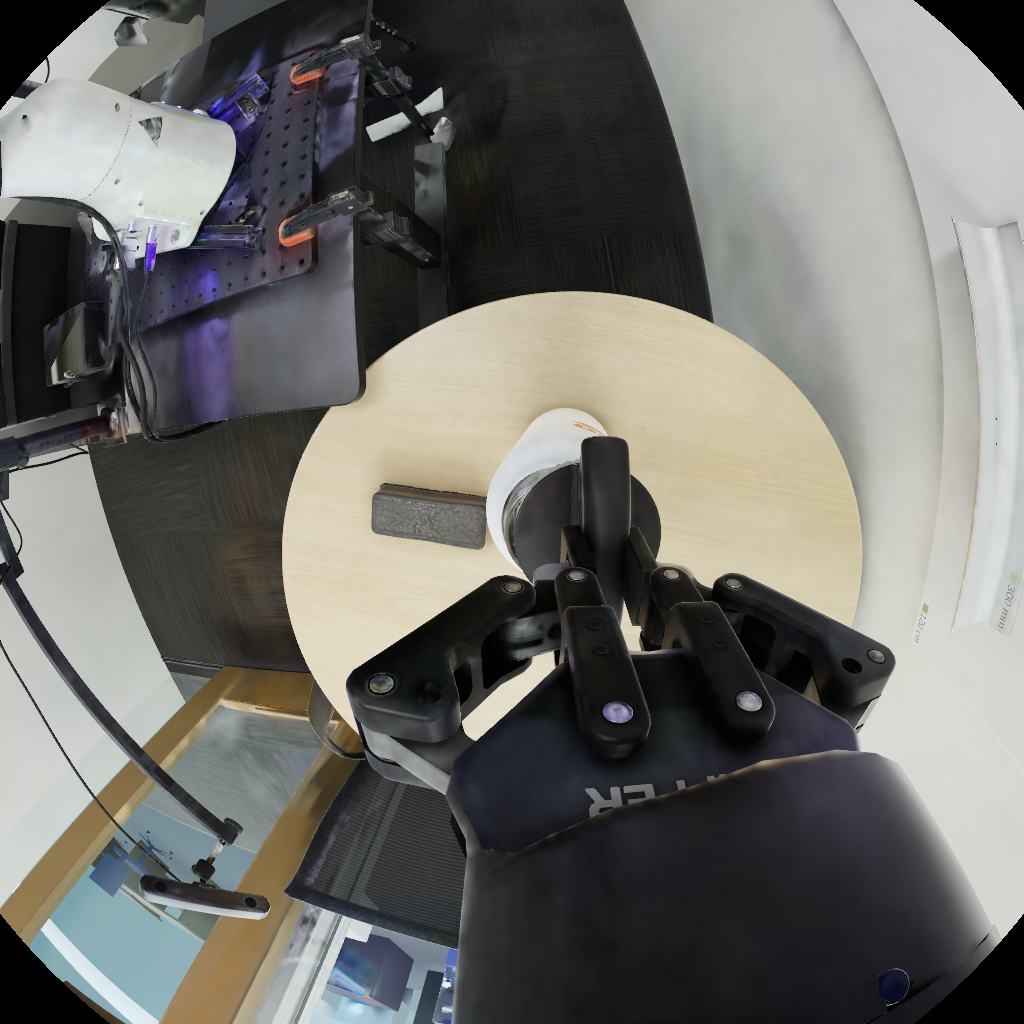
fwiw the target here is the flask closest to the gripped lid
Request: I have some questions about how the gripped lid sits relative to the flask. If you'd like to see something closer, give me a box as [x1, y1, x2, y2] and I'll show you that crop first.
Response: [470, 390, 750, 670]
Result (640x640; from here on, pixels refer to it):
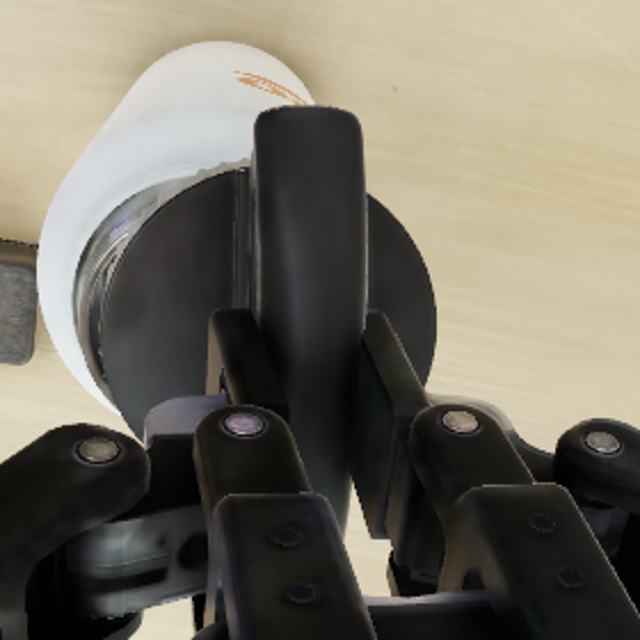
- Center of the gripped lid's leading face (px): (260, 315)
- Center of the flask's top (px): (205, 330)
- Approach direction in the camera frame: [0.13, -0.31, 0.94]
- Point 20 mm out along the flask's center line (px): (203, 365)
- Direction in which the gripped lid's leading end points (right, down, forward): [0.03, -0.19, 0.98]
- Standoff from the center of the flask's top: 6.0 mm
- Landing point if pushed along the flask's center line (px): (259, 305)
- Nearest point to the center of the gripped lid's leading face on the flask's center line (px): (205, 340)

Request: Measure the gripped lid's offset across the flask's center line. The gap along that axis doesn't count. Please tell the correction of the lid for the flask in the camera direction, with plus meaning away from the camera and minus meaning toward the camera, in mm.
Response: +5.9 mm

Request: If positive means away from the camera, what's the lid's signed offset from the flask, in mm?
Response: -5.9 mm

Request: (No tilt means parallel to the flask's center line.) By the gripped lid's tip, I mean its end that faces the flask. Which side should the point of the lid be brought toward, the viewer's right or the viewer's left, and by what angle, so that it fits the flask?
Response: The viewer's right, 5°

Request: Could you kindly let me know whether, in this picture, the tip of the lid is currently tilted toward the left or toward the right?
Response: The tip is tilted toward the left.

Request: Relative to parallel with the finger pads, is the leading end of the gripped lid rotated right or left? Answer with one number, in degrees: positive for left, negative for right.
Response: -1

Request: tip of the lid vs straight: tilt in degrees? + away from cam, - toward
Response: +7°

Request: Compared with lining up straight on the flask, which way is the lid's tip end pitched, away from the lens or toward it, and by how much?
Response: Away from the lens, 7°
